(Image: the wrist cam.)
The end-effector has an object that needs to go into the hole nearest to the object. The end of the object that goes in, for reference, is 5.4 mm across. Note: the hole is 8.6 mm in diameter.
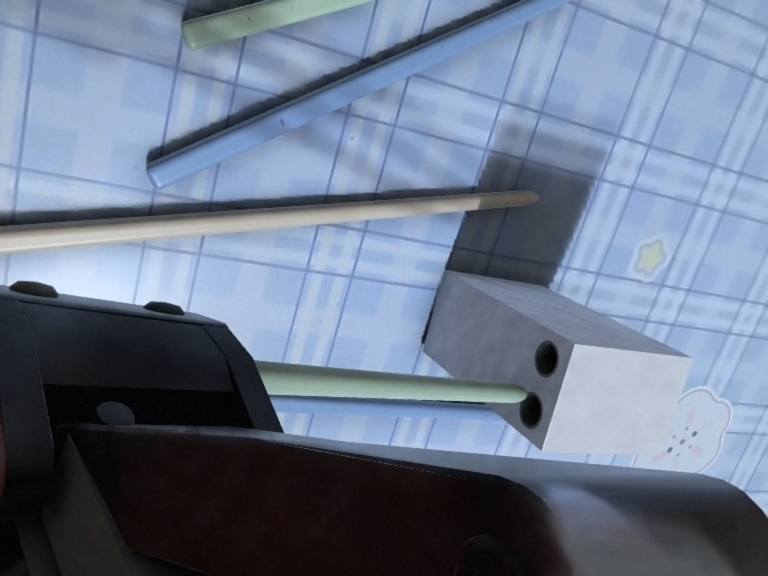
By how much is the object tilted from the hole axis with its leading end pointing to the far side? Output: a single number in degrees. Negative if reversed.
17
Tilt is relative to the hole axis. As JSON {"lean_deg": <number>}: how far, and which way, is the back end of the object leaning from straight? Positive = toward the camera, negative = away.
{"lean_deg": 17}
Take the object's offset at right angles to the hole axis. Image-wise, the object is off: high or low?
High
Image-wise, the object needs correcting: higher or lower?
Lower
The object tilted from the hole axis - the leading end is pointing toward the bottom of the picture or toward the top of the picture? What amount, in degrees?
up, 1 degree
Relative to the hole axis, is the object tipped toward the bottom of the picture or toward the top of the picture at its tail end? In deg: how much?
down, 1 degree
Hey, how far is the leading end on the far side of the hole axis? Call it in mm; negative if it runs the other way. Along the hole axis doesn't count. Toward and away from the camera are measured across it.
0
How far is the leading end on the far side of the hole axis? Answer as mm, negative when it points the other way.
0
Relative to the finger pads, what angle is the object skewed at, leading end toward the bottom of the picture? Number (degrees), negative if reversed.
0
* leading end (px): [525, 394]
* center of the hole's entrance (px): [530, 410]
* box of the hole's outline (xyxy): [521, 394, 540, 426]
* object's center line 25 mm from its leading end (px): [468, 390]
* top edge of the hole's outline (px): [531, 394]
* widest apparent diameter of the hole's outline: 31 px
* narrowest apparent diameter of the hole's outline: 20 px
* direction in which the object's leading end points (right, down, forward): [0.72, 0.14, 0.68]
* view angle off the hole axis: 52 degrees
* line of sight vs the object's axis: 35 degrees
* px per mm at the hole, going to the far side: 2.3
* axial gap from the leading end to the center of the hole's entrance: 2 mm
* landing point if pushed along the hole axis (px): [531, 394]
